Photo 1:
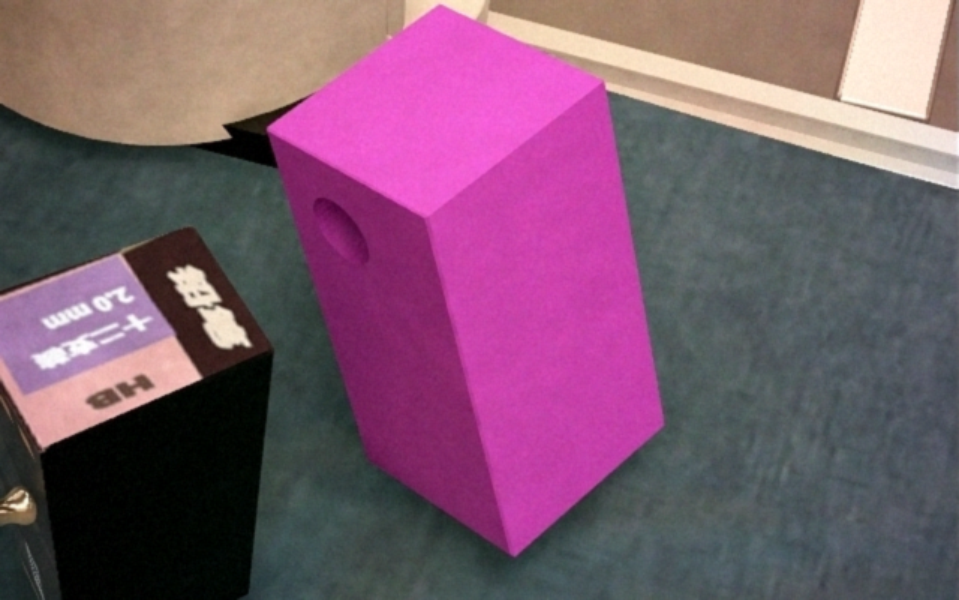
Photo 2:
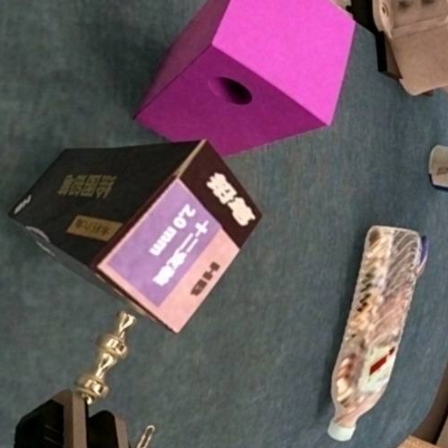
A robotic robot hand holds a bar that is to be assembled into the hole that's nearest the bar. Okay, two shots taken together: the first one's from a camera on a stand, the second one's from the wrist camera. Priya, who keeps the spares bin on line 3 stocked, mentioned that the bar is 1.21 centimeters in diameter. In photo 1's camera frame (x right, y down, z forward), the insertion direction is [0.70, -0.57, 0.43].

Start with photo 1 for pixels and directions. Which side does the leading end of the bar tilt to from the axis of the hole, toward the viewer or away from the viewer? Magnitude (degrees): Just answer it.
10.3° away
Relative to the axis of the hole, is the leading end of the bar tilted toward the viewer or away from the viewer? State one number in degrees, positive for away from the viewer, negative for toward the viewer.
10.3
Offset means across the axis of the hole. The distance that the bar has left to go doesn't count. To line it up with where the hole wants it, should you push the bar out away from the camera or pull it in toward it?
Pull in
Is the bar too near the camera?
No
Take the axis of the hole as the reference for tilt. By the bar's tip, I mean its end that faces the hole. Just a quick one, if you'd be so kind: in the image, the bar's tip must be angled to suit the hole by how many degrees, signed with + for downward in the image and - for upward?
-19.9°
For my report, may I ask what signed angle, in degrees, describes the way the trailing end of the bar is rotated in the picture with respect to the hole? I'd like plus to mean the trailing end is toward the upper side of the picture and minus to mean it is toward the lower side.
+19.9°
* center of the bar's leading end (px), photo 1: (31, 503)
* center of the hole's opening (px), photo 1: (341, 231)
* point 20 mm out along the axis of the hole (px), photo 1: (273, 282)
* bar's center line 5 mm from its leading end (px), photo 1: (9, 509)
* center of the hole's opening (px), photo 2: (229, 91)
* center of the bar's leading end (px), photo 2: (128, 313)
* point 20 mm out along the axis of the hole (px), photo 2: (211, 135)
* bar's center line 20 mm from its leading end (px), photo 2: (103, 362)
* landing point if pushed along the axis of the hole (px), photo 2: (226, 98)
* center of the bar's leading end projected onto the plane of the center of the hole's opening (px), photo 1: (353, 256)
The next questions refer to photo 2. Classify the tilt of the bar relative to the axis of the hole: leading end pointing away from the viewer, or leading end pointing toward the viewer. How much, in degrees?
22.3° away
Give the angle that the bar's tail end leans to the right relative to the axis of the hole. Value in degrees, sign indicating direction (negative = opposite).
0.0
